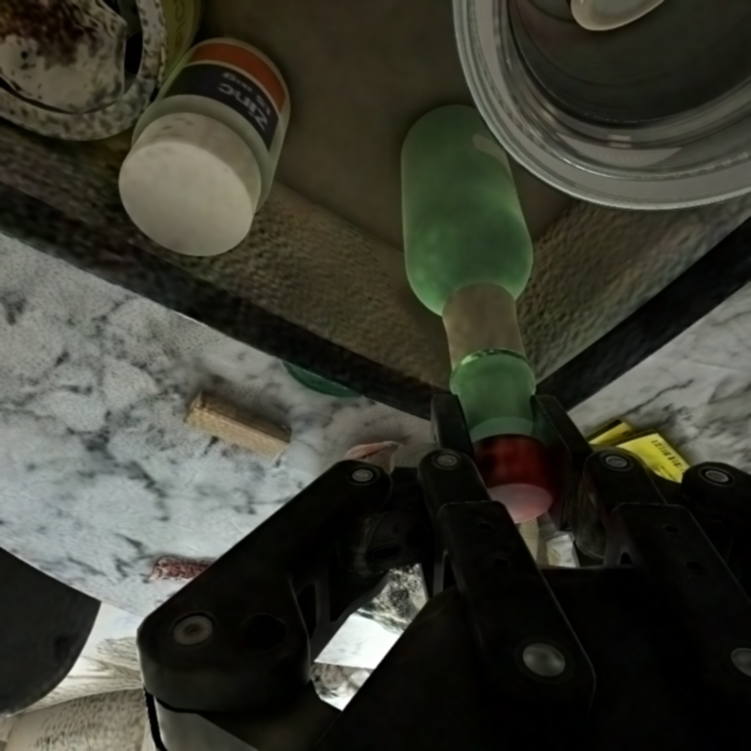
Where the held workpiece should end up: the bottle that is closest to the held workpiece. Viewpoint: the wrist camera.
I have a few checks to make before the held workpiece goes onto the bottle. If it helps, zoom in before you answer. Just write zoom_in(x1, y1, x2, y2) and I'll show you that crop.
zoom_in(380, 320, 600, 540)
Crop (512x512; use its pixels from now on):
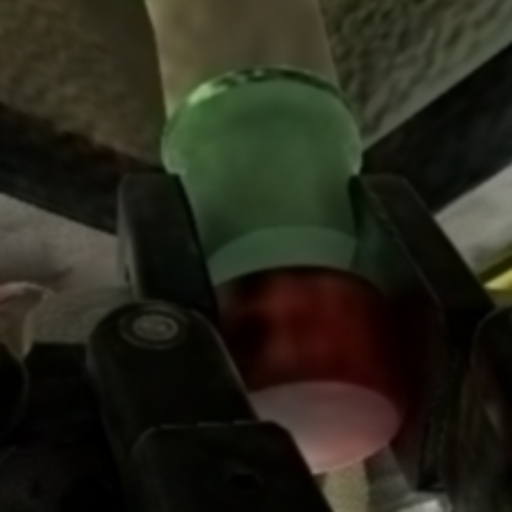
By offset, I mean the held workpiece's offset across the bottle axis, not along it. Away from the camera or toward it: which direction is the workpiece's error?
Toward the camera.
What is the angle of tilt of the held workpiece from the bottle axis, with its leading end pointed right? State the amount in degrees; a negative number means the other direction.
0
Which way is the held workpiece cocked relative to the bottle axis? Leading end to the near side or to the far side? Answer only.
Near side
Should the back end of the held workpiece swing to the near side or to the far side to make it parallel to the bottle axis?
Near side
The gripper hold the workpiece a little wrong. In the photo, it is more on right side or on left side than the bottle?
Left side
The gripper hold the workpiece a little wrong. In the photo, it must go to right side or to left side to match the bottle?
Right side
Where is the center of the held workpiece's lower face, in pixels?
(280,323)
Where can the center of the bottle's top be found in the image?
(284,280)
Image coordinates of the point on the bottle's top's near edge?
(275,225)
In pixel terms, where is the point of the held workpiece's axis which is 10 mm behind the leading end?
(294,402)
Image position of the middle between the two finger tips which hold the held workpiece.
(252,240)
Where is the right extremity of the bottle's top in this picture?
(374,266)
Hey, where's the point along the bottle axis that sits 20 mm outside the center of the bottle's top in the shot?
(310,420)
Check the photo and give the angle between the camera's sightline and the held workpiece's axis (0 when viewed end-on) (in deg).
58
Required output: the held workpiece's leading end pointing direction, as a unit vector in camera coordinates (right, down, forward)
[-0.01, -0.76, 0.65]
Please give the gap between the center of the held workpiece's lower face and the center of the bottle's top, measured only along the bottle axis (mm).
12.4
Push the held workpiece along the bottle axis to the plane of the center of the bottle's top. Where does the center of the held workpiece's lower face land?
(265,238)
